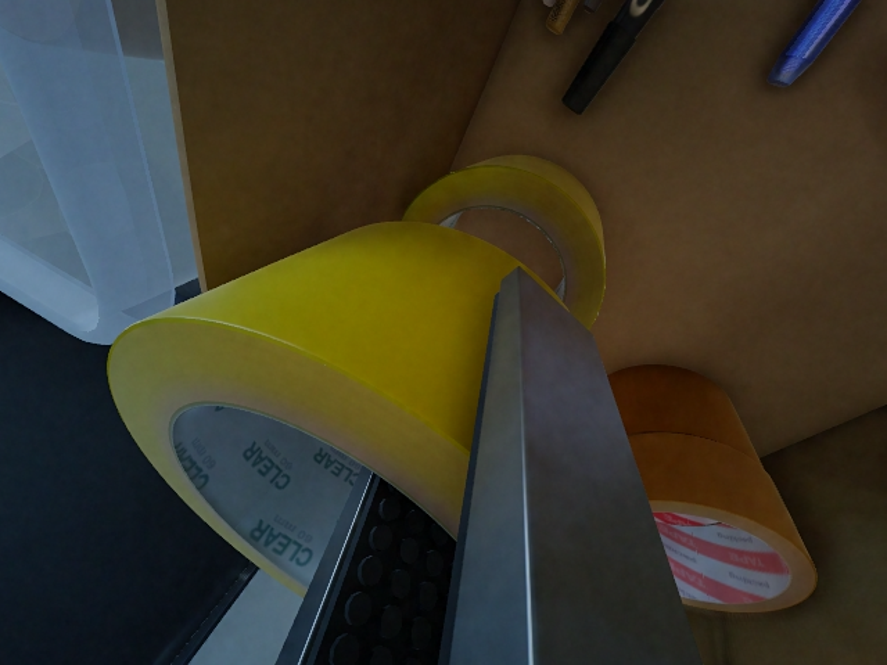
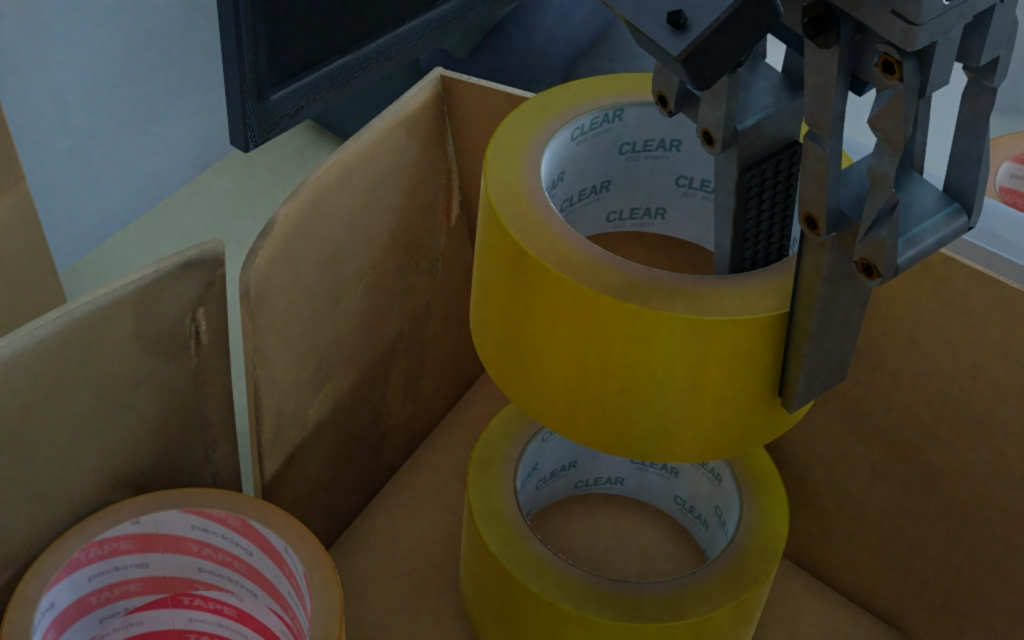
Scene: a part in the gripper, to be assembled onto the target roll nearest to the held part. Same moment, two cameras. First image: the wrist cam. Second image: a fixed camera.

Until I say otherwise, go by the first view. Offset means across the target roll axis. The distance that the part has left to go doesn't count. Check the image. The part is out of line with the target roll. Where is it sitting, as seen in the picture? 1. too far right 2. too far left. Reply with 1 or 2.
2
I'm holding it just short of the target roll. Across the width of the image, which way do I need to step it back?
To the right.
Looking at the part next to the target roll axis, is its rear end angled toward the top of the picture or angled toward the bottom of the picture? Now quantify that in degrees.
1 degree up
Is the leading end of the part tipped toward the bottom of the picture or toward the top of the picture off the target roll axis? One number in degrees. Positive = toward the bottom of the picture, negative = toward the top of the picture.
1
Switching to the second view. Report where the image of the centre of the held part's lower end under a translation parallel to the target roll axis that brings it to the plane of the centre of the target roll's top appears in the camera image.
(615, 481)
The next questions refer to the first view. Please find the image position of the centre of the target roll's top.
(485, 285)
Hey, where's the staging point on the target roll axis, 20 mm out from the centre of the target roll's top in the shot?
(475, 301)
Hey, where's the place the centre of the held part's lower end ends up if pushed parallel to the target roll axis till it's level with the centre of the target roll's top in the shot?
(482, 293)
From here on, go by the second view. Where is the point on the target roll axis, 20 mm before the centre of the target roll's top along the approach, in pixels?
(635, 452)
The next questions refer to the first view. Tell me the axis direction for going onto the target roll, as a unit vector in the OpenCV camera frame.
[0.37, -0.51, 0.78]
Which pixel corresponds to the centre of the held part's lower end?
(424, 382)
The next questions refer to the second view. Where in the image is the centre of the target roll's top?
(628, 487)
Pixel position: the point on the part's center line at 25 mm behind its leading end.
(660, 269)
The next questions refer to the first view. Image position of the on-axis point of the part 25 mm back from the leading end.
(393, 430)
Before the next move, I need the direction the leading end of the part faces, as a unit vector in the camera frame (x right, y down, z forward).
[0.35, -0.50, 0.79]
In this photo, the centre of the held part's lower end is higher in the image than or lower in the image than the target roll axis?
lower
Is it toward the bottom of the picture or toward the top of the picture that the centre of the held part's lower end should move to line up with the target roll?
up
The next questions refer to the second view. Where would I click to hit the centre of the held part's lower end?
(647, 325)
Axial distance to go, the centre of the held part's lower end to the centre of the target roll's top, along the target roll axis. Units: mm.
80.5 mm
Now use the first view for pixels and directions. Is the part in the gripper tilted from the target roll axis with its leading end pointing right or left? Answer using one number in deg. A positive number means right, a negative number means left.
-1
